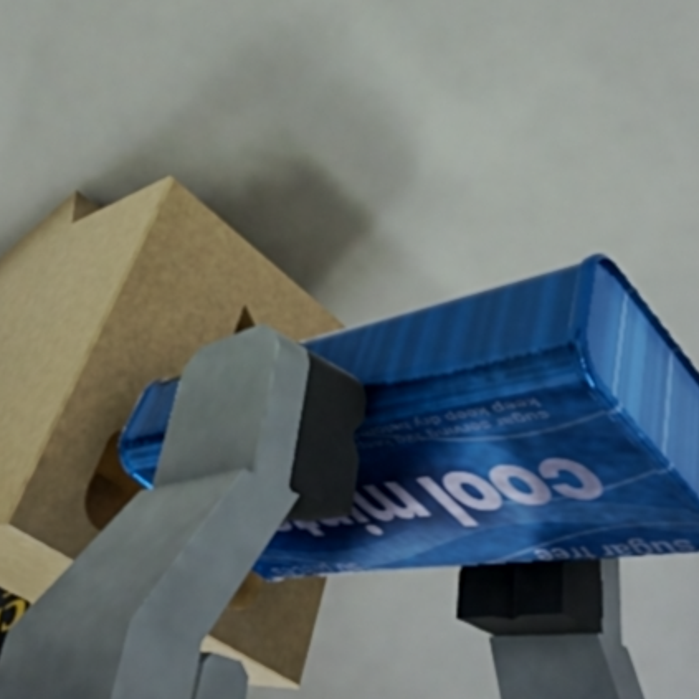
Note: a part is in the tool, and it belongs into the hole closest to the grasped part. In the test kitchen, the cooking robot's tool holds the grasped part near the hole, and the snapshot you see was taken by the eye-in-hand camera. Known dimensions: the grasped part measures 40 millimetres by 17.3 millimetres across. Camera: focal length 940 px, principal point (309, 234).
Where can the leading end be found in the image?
(217, 482)

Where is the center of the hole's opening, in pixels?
(186, 519)

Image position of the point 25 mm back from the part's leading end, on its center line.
(328, 463)

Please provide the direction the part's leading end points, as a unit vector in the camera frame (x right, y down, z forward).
[-0.72, 0.28, 0.64]

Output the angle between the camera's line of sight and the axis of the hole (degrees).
38

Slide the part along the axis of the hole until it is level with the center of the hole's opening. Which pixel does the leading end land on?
(167, 488)

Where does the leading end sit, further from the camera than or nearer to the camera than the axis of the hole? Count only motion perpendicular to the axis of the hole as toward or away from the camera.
nearer

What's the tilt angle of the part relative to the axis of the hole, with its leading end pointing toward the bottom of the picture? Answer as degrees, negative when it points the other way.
+1

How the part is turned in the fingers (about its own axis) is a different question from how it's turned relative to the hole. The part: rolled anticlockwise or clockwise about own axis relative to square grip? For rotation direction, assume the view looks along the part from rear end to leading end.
clockwise

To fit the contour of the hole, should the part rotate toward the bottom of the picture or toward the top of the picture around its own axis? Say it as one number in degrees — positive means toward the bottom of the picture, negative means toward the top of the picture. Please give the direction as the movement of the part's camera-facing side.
+5

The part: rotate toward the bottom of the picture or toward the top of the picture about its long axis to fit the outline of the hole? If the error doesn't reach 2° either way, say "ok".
down
